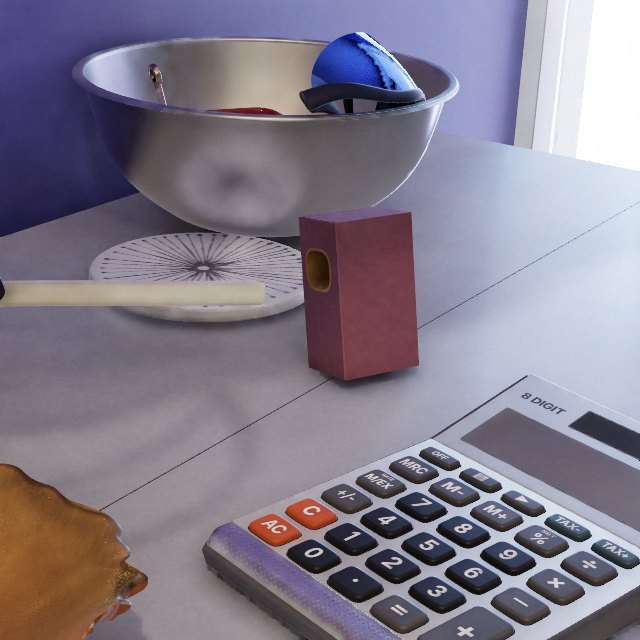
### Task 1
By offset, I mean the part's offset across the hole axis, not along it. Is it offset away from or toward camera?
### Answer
Toward
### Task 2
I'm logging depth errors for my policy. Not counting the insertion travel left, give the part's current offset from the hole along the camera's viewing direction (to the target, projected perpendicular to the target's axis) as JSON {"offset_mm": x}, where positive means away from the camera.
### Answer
{"offset_mm": -4.1}
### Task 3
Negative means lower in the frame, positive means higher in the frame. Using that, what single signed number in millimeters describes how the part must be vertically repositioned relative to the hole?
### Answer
+4.9 mm
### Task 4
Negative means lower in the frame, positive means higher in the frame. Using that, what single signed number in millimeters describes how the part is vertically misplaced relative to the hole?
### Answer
-4.9 mm
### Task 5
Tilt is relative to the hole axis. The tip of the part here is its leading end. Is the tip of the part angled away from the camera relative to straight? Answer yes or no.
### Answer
yes
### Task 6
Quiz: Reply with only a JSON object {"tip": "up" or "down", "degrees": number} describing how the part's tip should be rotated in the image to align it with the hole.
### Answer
{"tip": "up", "degrees": 7}
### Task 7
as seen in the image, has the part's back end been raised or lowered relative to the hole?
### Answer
it's been raised.
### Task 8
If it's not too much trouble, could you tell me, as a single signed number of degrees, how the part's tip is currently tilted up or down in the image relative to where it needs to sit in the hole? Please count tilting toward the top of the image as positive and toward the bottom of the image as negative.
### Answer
-7°
